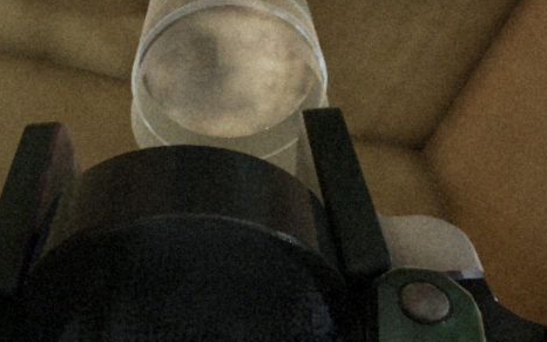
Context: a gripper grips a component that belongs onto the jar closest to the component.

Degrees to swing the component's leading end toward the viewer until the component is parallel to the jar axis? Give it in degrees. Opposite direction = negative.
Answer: -1
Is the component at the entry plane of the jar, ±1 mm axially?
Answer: No
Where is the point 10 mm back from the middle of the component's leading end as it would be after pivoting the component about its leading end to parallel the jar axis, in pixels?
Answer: [185, 311]
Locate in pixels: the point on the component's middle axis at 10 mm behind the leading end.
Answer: [186, 312]
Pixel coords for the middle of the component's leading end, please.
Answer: [188, 254]
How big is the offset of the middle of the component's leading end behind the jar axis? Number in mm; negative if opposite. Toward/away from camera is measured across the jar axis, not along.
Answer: 2
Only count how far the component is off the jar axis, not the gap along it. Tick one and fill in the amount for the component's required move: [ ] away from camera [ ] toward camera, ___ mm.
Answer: Toward camera, 2 mm
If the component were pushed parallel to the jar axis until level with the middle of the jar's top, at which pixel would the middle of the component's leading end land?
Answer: [193, 130]
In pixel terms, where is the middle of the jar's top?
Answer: [229, 123]
